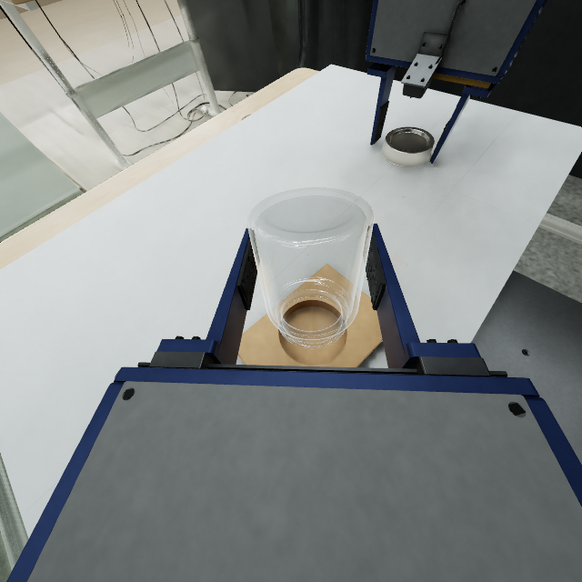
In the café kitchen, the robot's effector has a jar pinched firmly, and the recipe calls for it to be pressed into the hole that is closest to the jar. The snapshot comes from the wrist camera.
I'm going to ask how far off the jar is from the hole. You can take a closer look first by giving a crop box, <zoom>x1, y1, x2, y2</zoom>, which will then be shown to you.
<zoom>200, 140, 480, 420</zoom>
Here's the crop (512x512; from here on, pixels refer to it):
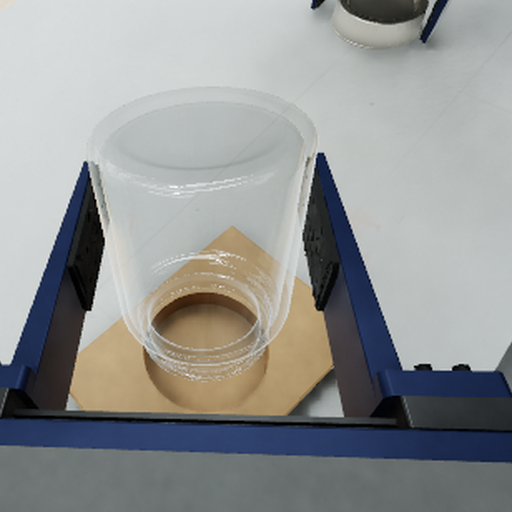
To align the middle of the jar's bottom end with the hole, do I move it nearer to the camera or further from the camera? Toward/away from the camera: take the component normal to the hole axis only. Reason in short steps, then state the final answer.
Bottom at (204, 328), hole at (205, 348)
Gap along the axis ≈ 20.3 mm
Pushed straight in, it lands at (204, 342)
Its miss has a component of 5.4 px further from the camera
Scale that way ≈ 1.81 px/mm
Offset = 5.4 / 1.81 = 3.0 mm
Answer: nearer
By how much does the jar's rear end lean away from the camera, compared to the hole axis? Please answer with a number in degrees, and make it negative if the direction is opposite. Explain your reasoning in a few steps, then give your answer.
If it were straight, the jar would be seen about 22° from end-on
It's seen about 40° from end-on
Its rear end leans 40 - 22 = 18° further from the camera, so its bottom points nearer to the camera
Answer: +18
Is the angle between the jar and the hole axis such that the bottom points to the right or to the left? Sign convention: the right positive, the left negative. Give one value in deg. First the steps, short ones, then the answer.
Bottom at (204, 328)
50 mm back along its center line: (202, 249)
If it were straight, that would be at (203, 280)
The difference has a component of 0.3 px to the left
At about 2.53 px/mm, that's 0.3 / 2.53 = 0.1 mm
Its rear end leans asin(0.1 / 50) = 0° that way
Answer: 0
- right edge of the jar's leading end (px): (267, 328)
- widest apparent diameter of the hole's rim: 126 px
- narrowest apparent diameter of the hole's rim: 119 px
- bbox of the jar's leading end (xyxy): [142, 284, 267, 382]
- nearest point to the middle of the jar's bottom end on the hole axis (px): (205, 334)
